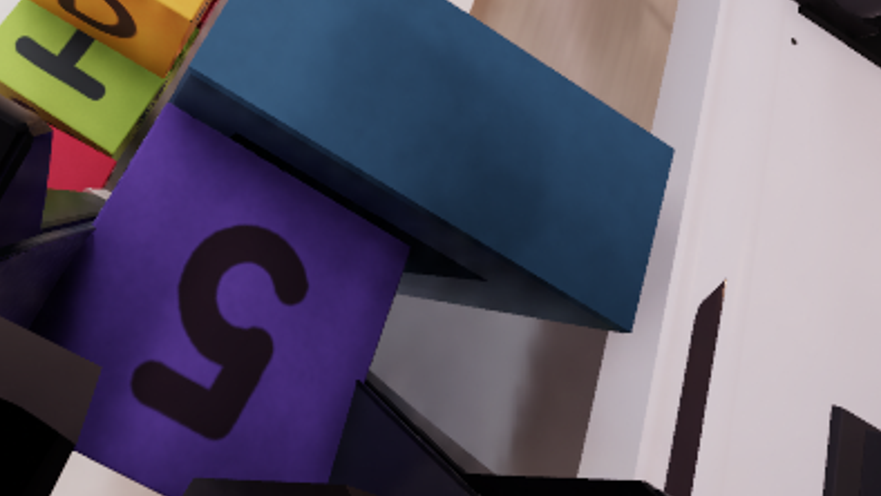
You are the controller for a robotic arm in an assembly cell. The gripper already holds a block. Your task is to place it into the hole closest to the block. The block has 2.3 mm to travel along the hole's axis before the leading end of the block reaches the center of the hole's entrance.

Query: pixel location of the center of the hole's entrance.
(308, 215)

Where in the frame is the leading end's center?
(248, 196)

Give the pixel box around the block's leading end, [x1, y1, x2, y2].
[133, 100, 413, 257]

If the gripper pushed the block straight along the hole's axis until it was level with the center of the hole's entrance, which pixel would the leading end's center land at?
(253, 187)

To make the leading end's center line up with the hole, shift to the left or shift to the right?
right

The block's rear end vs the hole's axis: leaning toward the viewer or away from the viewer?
toward

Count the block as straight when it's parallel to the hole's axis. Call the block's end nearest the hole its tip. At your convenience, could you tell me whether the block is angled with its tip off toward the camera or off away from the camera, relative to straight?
Away

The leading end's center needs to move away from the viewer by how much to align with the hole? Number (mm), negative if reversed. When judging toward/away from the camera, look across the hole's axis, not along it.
0.3

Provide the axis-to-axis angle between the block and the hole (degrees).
4
